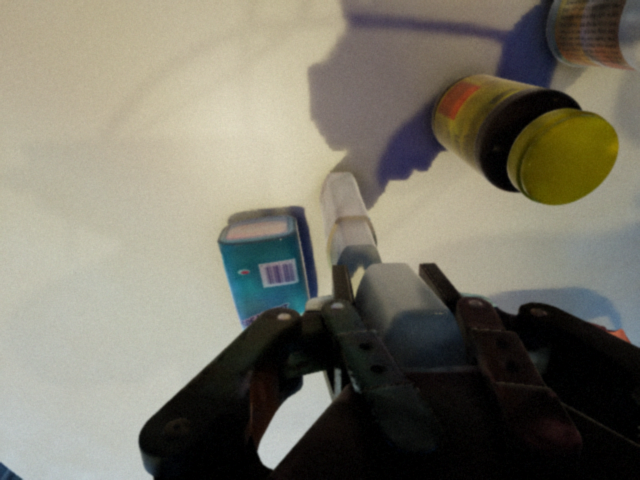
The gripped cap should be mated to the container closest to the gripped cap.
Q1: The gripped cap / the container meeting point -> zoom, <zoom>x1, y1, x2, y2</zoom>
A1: <zoom>210, 160, 530, 480</zoom>
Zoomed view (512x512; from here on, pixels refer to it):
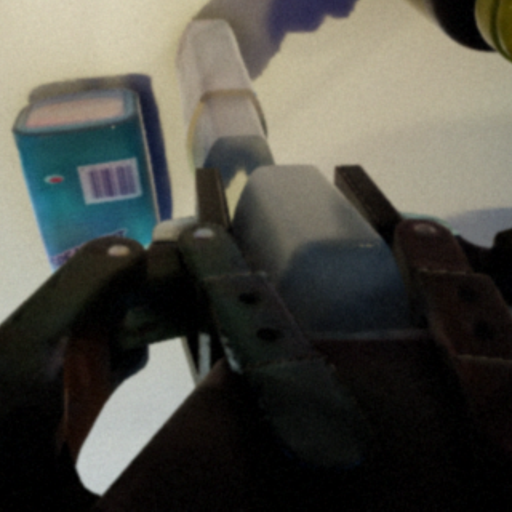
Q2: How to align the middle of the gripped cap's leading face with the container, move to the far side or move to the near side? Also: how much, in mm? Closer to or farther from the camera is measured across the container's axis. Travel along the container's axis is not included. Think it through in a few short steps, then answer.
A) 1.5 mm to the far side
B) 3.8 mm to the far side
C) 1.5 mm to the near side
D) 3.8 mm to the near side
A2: Leading end at (283, 246), container at (237, 189)
Gap along the axis ≈ 33.4 mm
Pushed straight on, it lands at (261, 173)
Its miss has a component of 9.6 px to the near side
Scale that way ≈ 2.56 px/mm
Offset = 9.6 / 2.56 = 3.8 mm
Answer: B
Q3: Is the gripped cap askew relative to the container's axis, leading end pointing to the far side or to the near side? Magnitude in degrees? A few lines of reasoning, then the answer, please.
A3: If it were straight, the gripped cap would be seen about 44° from end-on
It's seen about 29° from end-on
Its tail end leans 44 - 29 = 15° to the near side, so its leading end points to the far side
Answer: 15° to the far side
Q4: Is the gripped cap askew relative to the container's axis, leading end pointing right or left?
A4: Left
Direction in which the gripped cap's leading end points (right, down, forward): [-0.05, -0.25, 0.97]
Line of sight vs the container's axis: 37°
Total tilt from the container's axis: 16°
